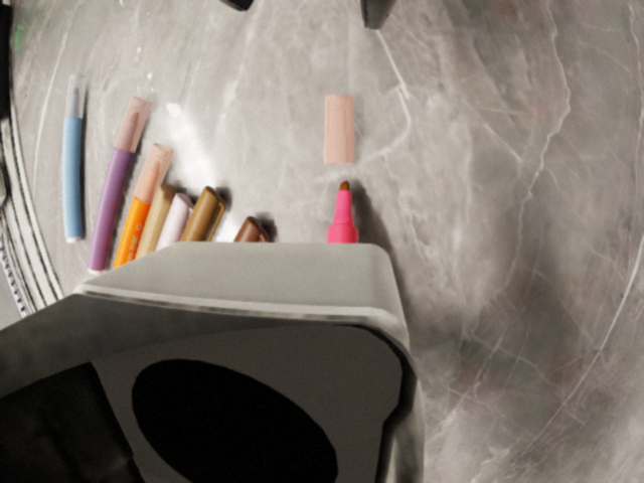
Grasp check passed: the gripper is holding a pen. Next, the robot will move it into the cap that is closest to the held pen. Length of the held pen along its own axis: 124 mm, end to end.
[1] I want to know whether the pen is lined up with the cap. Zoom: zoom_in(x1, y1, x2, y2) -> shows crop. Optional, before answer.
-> zoom_in(300, 130, 410, 240)
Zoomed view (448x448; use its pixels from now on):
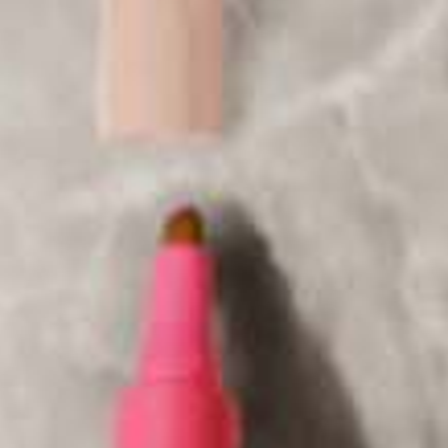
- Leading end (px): (186, 205)
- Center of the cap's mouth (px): (157, 137)
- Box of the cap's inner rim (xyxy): [115, 135, 199, 139]
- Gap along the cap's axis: 8.6 mm
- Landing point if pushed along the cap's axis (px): (187, 137)
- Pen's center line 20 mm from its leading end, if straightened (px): (185, 360)

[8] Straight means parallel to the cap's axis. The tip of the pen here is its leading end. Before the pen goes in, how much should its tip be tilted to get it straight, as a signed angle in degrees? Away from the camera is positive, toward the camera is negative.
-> -28°

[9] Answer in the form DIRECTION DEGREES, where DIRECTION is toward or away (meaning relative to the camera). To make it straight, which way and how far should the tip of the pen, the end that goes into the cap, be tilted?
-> toward 28

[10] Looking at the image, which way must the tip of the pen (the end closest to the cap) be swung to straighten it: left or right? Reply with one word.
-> left

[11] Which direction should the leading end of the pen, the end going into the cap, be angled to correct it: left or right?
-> left

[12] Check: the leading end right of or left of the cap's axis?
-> Right

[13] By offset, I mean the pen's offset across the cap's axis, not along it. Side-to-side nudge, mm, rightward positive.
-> -3.7 mm
